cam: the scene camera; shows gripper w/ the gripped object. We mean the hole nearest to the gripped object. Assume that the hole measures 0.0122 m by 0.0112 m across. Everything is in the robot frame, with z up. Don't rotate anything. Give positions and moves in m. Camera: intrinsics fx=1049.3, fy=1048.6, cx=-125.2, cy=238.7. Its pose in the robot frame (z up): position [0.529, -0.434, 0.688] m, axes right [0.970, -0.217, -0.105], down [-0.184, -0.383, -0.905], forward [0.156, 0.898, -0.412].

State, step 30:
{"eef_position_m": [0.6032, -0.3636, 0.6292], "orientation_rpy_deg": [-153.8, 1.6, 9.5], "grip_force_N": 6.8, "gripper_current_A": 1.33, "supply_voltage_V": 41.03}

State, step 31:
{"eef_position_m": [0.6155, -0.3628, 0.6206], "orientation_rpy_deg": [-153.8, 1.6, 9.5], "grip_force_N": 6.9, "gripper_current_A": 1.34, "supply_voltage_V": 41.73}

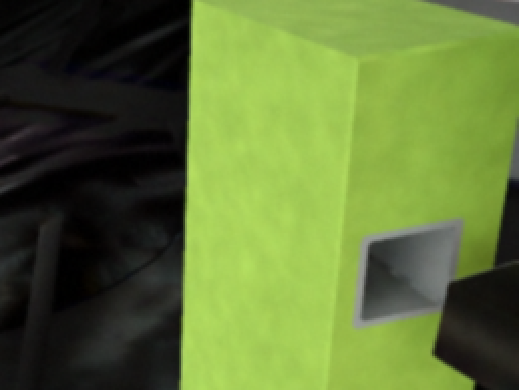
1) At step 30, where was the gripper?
[0.6032, -0.3636, 0.6292]
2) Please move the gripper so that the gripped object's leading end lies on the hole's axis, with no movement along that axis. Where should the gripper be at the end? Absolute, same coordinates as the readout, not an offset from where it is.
[0.6179, -0.3628, 0.6180]
